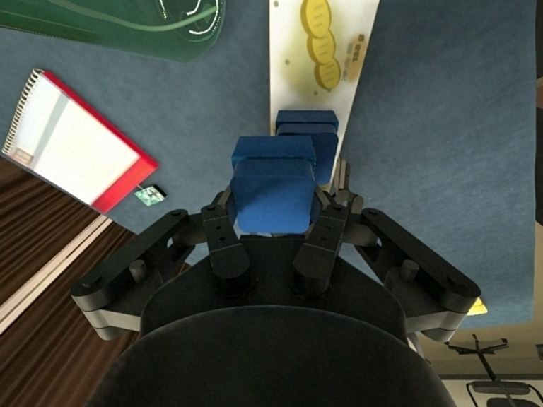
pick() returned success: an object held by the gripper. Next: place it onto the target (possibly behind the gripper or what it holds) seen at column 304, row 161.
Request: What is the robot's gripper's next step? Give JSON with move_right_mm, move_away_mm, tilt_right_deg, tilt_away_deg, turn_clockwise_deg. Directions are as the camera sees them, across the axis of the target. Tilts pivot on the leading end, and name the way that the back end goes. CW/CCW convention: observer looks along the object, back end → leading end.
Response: {"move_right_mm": 29.4, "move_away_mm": -2.0, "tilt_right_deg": -4, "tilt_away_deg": -1, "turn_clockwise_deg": 0}
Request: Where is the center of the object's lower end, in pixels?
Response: (274, 167)
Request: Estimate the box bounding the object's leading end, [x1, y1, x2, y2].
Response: [238, 135, 310, 192]
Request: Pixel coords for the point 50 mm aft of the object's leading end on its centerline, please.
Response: (273, 200)
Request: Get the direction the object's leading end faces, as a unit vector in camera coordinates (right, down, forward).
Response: [0.04, -0.67, 0.74]
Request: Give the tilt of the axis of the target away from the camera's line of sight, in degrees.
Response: 29°
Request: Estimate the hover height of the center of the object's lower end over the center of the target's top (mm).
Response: 10.8 mm
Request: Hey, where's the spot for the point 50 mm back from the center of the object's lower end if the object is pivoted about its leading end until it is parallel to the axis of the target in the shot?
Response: (269, 199)
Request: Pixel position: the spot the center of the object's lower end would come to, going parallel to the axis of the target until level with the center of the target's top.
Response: (275, 161)
